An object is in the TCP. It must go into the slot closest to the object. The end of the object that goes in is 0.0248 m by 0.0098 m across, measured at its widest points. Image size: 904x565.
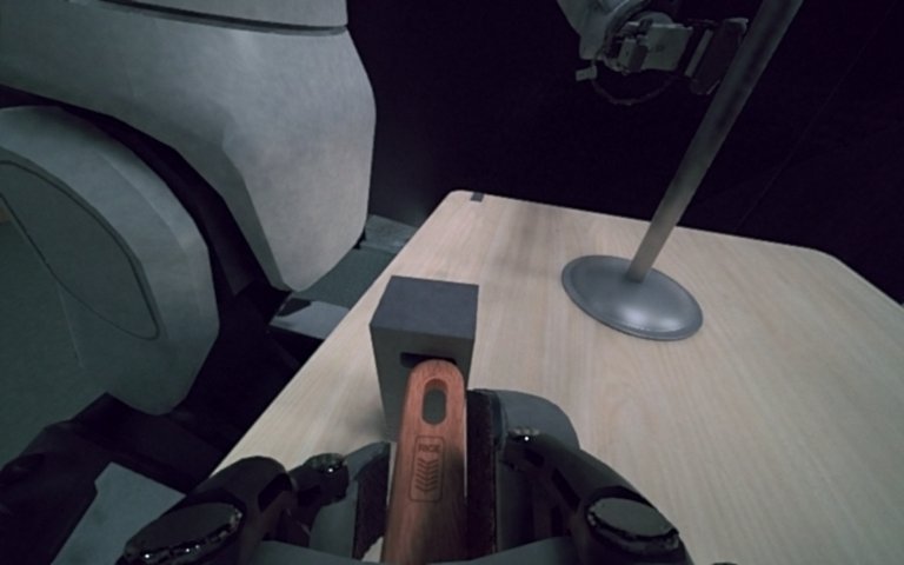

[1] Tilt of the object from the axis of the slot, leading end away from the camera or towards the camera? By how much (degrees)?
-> towards, 1 degree
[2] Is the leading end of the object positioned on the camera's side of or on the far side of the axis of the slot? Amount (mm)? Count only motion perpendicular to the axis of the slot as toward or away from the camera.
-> camera's side, 3.5 mm
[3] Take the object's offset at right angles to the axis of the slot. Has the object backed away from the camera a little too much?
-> No
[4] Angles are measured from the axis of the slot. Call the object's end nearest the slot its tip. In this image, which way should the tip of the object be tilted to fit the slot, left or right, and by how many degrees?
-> Right, 5 degrees
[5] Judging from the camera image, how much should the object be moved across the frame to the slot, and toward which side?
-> 4.5 mm toward the left
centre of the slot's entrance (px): [427, 363]
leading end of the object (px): [437, 363]
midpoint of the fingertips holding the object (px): [428, 464]
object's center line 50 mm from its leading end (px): [428, 488]
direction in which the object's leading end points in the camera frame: [0.02, -0.64, 0.77]
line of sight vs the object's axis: 55 degrees
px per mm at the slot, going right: 2.1
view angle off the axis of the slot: 54 degrees
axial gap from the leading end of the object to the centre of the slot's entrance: 1.9 mm
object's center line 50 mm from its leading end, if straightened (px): [415, 486]
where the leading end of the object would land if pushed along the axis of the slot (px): [437, 360]
